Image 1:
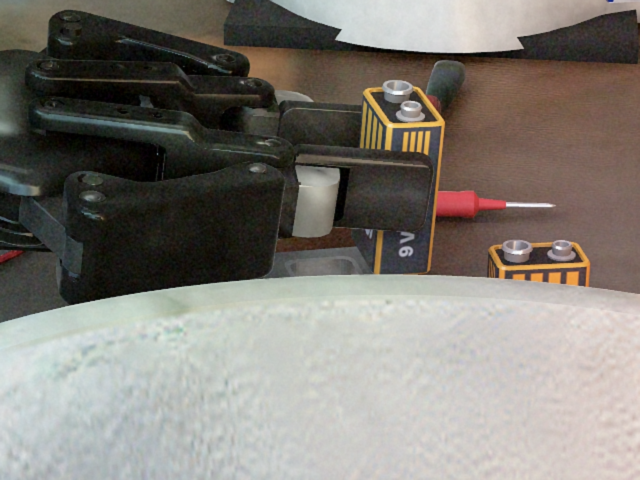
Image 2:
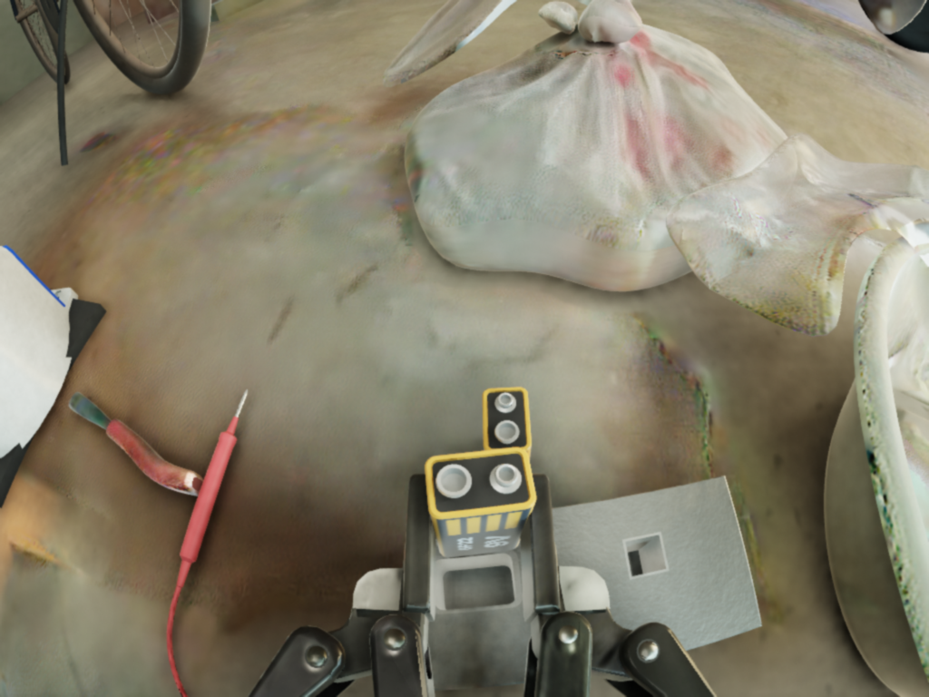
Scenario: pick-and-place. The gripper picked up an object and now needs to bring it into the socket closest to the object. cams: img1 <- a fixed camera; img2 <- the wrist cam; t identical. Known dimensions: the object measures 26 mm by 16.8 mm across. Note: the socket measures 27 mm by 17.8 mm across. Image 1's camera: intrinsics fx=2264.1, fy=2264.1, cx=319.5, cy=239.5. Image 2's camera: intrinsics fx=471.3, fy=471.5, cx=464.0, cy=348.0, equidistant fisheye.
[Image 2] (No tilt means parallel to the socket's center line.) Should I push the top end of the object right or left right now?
Left
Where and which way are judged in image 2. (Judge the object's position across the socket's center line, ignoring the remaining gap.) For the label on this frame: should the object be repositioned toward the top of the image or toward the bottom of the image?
Bottom
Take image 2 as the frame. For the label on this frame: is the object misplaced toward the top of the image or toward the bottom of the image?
Top
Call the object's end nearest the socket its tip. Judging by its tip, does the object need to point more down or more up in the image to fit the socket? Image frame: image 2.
up
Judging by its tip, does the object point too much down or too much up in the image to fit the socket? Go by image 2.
down
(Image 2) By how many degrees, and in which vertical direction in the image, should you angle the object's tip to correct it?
2° up
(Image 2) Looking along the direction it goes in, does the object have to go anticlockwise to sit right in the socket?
No
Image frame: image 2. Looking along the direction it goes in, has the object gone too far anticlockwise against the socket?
Yes
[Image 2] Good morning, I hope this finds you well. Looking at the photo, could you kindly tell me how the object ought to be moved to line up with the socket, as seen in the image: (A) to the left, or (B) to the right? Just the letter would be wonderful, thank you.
A
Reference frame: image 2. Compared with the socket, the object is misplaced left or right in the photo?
Right
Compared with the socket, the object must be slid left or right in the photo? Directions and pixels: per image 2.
Left
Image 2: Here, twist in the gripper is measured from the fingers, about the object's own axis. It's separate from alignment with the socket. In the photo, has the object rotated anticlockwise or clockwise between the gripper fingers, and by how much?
It has rotated 7° anticlockwise between the fingers.
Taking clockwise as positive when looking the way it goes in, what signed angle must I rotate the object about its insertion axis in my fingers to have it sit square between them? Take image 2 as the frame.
7°
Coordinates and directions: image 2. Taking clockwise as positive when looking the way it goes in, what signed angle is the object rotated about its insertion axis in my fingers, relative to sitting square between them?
-7°
